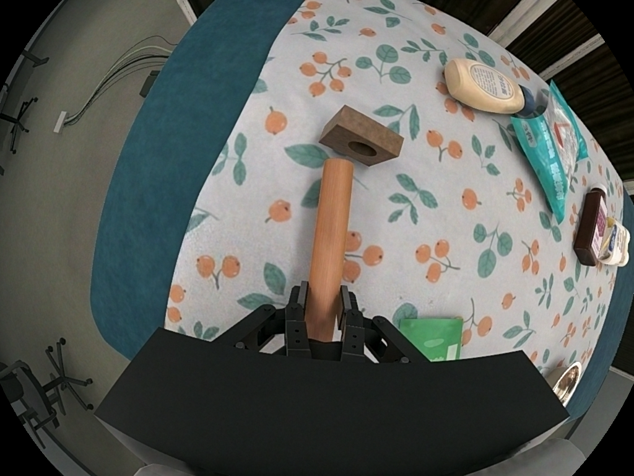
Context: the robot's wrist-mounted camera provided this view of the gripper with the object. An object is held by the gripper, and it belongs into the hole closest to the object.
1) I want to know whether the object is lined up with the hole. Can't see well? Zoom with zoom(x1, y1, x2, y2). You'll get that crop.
zoom(240, 90, 410, 260)
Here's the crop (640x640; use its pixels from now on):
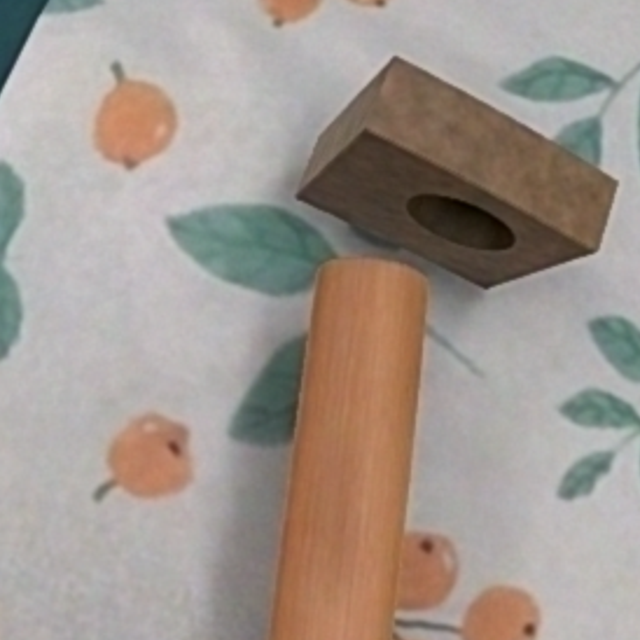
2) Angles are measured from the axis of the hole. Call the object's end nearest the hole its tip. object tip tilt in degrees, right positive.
-13.0
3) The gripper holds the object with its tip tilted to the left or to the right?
The tip is tilted to the left.
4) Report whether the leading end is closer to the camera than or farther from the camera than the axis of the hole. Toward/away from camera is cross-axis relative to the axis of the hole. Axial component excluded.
Farther
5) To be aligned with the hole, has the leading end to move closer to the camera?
Yes
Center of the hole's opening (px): [460, 223]
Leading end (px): [373, 275]
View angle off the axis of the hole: 67.3°
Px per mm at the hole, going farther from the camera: 1.6
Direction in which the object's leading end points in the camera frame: [0.12, -0.99, 0.02]
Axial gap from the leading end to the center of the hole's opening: 19.1 mm
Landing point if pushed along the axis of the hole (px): [399, 205]
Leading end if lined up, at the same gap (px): [435, 294]
